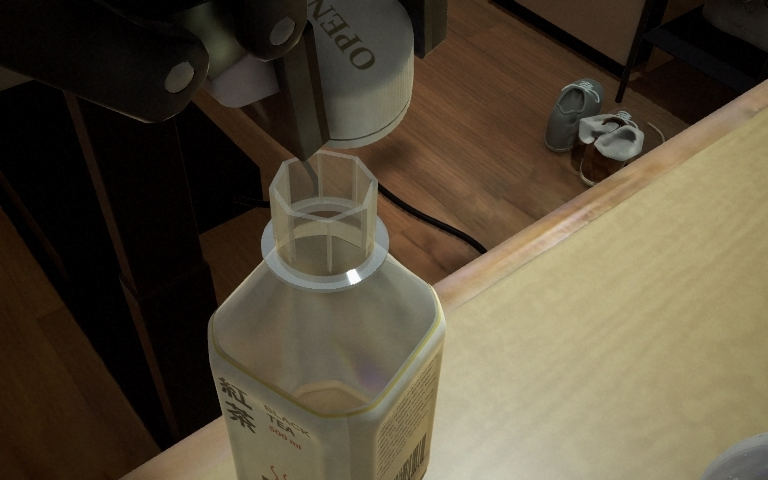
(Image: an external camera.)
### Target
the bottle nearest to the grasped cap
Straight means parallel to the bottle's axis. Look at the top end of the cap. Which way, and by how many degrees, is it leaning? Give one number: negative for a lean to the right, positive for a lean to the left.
+2°
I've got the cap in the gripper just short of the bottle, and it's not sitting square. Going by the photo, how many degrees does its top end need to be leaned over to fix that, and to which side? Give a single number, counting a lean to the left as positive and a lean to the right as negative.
-2°
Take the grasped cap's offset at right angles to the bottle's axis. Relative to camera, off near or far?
Far
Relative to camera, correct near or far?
Near
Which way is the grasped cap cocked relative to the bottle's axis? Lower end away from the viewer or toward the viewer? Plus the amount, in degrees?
22 degrees away
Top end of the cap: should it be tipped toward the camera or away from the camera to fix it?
away
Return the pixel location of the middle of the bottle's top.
(324, 184)
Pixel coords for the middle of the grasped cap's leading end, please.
(343, 88)
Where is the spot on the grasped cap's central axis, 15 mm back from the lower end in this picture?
(341, 49)
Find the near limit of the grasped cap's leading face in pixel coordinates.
(345, 150)
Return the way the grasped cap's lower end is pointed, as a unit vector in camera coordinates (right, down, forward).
[-0.02, 0.36, 0.93]
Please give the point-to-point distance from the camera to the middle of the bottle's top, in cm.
18.7 cm
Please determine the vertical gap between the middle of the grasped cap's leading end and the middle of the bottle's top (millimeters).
21.0
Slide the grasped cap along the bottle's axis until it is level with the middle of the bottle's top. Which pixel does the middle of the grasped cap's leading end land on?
(343, 159)
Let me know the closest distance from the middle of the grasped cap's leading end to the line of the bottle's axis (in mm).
10.2
